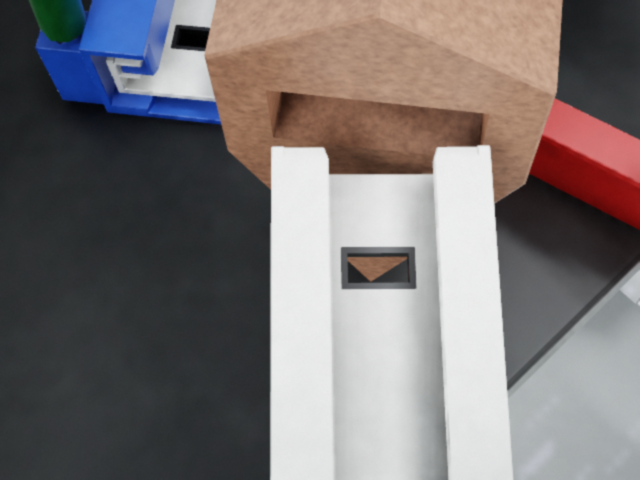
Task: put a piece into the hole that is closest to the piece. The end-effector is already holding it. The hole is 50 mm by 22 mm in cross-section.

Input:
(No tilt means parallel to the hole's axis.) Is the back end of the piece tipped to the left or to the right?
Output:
right
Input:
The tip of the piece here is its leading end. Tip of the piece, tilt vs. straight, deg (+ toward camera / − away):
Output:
5°
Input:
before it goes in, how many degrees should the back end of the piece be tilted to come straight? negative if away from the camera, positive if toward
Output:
+5°
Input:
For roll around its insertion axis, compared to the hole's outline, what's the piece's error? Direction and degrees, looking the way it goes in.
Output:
Clockwise 3°
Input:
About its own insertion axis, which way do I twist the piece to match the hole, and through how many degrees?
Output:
Counterclockwise, through 3 degrees.
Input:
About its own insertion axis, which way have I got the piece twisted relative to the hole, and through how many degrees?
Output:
Clockwise, through 3 degrees.
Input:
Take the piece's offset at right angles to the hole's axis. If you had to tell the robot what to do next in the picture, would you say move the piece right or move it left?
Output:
I'd say move it left.
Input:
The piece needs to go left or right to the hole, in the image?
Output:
Left
